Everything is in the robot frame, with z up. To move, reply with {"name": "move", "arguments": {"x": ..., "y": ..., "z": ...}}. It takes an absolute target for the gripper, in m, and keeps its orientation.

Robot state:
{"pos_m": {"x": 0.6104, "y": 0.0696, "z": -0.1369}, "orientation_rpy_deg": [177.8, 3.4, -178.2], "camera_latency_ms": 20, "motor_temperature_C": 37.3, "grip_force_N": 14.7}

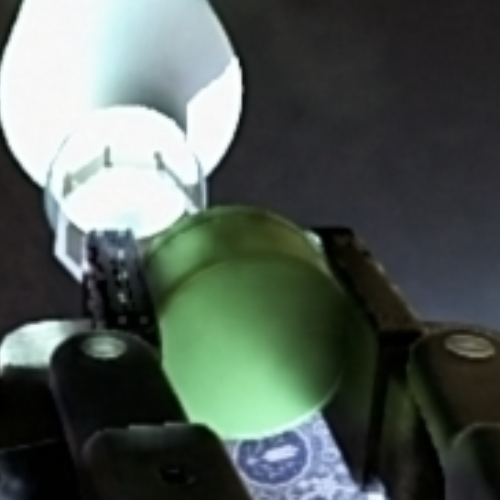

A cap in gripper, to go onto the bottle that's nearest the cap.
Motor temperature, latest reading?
37.3 C
